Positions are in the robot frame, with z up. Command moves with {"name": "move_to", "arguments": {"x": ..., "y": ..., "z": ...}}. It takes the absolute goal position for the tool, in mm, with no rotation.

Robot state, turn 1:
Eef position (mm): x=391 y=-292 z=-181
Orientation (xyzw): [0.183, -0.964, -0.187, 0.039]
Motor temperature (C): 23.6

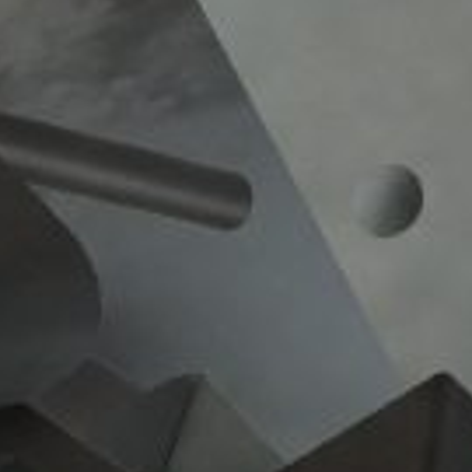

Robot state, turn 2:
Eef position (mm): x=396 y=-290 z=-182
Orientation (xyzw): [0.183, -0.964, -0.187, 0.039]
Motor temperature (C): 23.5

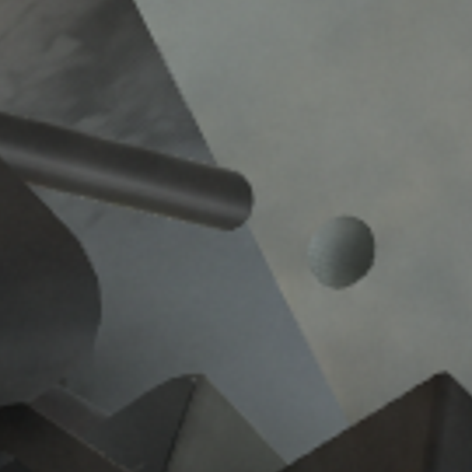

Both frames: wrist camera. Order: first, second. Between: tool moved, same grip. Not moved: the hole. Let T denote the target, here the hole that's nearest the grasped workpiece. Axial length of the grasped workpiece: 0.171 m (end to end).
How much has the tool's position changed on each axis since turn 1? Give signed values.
x=5 y=2 z=-1

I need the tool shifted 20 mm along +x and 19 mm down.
{"name": "move_to", "arguments": {"x": 416, "y": -290, "z": -201}}
